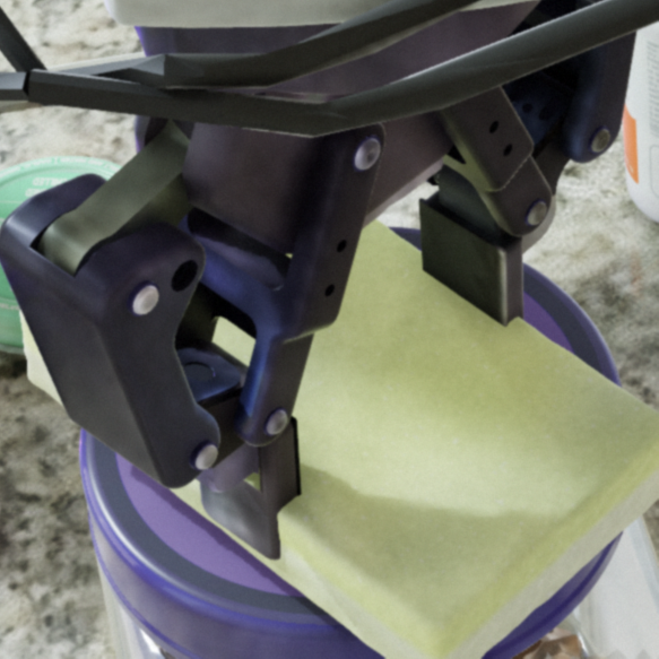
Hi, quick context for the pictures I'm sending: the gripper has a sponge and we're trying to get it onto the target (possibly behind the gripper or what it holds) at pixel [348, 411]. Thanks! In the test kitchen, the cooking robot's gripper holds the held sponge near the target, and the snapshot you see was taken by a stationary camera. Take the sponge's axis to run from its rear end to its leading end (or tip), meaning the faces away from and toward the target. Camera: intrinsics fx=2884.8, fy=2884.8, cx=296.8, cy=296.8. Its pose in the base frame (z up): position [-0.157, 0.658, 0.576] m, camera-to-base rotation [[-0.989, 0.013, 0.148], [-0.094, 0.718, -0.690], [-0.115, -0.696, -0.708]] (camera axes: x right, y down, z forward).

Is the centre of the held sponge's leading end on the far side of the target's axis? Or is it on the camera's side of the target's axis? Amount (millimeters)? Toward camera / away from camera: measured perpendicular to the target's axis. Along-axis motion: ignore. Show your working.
Leading end at (340, 433), target at (348, 411)
Gap along the axis ≈ 12.5 mm
Pushed straight on, it lands at (346, 473)
Its miss has a component of 61.3 px towards the camera
Scale that way ≈ 3.61 px/mm
Offset = 61.3 / 3.61 = 17.0 mm
=> 17.0 mm to the camera's side

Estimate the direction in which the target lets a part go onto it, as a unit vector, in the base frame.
[0.00, 0.00, -1.00]

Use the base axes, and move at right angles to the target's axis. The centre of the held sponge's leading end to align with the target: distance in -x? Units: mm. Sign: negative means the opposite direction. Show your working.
Move right ≈ 2.3 mm, along [-0.98, -0.20, 0.00]
Move away from the camera ≈ 17.0 mm, along [0.20, -0.98, 0.00]
x: 2.3 × -0.98 + 17.0 × 0.2 = 1.1 mm
=> -1.1

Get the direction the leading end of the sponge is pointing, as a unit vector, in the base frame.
[0.10, -0.04, -0.99]

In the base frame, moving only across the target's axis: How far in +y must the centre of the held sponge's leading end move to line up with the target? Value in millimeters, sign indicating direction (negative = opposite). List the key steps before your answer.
Move right ≈ 2.3 mm, along [-0.98, -0.20, 0.00]
Move away from the camera ≈ 17.0 mm, along [0.20, -0.98, 0.00]
y: 2.3 × -0.2 + 17.0 × -0.98 = -17.1 mm
=> -17.1

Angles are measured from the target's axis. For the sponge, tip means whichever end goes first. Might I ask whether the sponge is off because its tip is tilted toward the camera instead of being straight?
No

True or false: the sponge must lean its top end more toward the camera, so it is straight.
False

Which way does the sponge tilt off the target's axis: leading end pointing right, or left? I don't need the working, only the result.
Left
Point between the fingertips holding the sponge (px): (364, 448)
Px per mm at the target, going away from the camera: 3.5
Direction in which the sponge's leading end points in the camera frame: [0.02, 0.67, 0.74]
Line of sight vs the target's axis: 42°
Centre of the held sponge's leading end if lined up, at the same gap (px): (342, 370)
